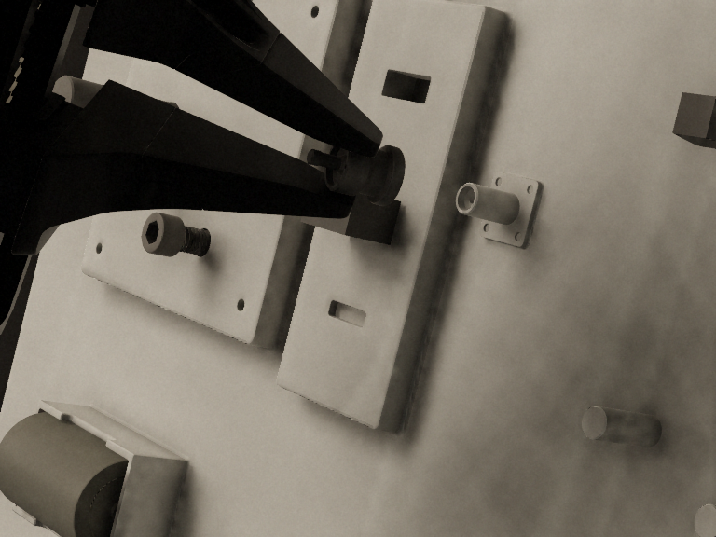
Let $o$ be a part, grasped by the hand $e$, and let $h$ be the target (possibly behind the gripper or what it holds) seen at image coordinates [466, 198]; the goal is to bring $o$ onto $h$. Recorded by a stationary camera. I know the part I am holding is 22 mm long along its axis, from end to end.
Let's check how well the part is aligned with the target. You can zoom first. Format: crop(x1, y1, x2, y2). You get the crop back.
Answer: crop(270, 10, 560, 300)
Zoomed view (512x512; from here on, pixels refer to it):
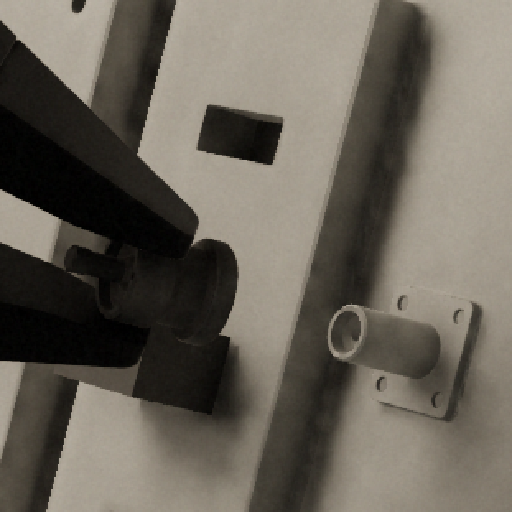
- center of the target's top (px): (345, 332)
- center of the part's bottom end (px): (213, 294)
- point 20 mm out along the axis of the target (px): (240, 305)
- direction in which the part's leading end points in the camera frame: [0.89, 0.20, 0.41]
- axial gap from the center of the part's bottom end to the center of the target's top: 25.6 mm
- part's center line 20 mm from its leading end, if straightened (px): (100, 266)
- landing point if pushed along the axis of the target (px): (349, 329)
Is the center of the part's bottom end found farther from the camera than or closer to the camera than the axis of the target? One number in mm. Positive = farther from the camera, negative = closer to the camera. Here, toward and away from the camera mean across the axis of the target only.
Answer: -0.6
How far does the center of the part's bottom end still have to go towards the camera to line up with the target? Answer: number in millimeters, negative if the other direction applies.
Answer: -0.6
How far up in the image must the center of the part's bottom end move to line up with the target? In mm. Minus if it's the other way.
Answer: -0.5
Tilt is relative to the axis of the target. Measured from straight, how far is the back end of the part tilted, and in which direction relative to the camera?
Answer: 14°, away from the camera
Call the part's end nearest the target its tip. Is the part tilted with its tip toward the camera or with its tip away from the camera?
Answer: It's tilted 14° with its tip toward the camera.
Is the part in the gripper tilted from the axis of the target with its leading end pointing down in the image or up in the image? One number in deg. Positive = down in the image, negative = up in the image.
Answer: 0
